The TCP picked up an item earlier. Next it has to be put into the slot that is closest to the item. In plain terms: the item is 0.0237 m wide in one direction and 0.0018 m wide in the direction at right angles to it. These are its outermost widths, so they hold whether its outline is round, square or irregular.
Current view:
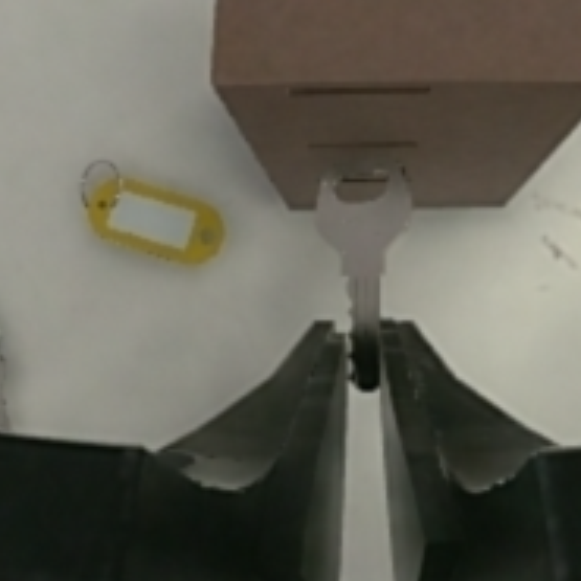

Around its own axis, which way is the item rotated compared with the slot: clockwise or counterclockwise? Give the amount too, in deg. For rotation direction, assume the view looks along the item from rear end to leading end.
counterclockwise, 27°
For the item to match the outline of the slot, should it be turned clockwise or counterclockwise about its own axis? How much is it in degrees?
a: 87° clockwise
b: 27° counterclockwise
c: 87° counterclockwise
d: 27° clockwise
d
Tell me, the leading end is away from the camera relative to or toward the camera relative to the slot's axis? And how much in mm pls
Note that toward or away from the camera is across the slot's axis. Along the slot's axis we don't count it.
Can't tell exactly from this view: somewhere between 7.0 mm toward and 5.0 mm away. A closer look or another angle would help.
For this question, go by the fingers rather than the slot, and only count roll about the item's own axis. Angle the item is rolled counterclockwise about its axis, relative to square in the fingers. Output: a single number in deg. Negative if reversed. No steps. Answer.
+27
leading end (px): (361, 161)
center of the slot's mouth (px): (361, 144)
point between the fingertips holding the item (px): (361, 309)
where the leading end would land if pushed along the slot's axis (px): (361, 144)
